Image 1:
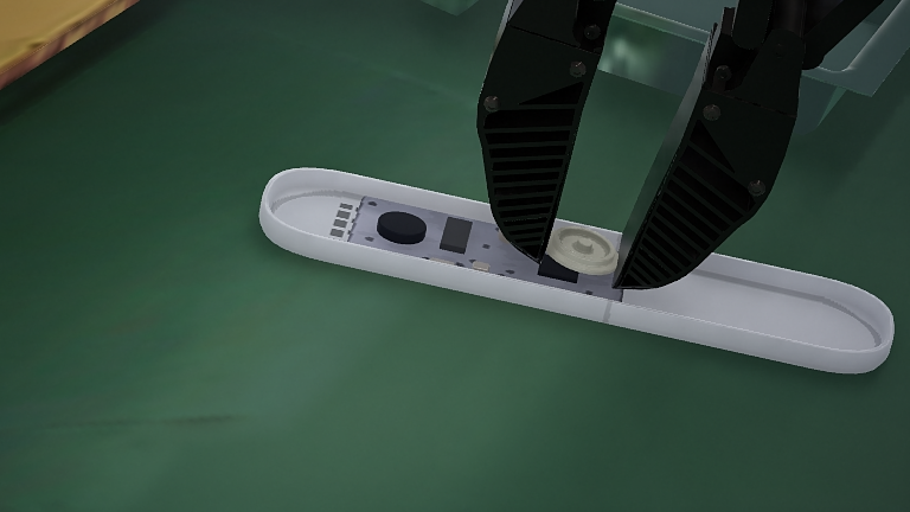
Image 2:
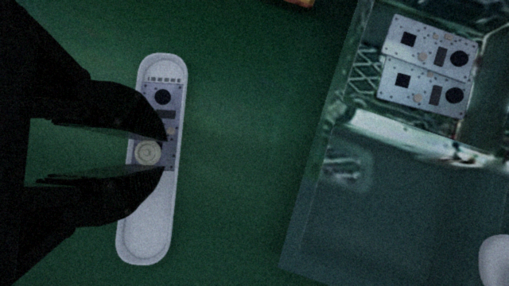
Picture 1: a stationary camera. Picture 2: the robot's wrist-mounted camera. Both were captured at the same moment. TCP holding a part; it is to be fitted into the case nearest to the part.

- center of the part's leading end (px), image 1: (581, 253)
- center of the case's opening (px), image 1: (578, 259)
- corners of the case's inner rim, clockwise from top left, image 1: (284, 162), (885, 293), (886, 360), (260, 223)
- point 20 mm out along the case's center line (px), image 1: (595, 184)
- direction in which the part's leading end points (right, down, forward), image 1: [-0.27, 0.83, 0.48]
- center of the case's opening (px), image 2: (152, 152)
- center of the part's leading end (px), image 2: (148, 152)
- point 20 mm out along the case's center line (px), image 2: (140, 149)
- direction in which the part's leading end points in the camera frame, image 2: [0.02, 0.05, 1.00]
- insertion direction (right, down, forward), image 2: [-0.01, 0.14, 0.99]
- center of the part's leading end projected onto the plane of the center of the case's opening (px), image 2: (149, 153)
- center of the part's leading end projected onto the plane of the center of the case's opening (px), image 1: (579, 263)
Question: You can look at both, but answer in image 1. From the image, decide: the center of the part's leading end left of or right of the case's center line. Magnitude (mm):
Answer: right, 0.3 mm
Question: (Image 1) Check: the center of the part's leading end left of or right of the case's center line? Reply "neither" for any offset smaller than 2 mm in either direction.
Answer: neither
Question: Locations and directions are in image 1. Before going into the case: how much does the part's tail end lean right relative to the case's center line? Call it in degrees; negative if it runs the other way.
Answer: 6
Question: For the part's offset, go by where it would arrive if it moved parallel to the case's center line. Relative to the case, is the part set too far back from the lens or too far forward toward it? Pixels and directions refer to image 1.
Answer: Too far forward toward the lens, 2.1 mm.
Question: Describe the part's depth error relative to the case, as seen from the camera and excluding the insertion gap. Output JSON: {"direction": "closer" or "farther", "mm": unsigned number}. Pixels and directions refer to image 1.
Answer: {"direction": "closer", "mm": 2.1}
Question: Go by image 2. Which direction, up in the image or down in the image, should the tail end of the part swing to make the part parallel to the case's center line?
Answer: up
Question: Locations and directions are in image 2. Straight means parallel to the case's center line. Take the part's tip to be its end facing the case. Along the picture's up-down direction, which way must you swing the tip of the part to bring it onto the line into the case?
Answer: Downward
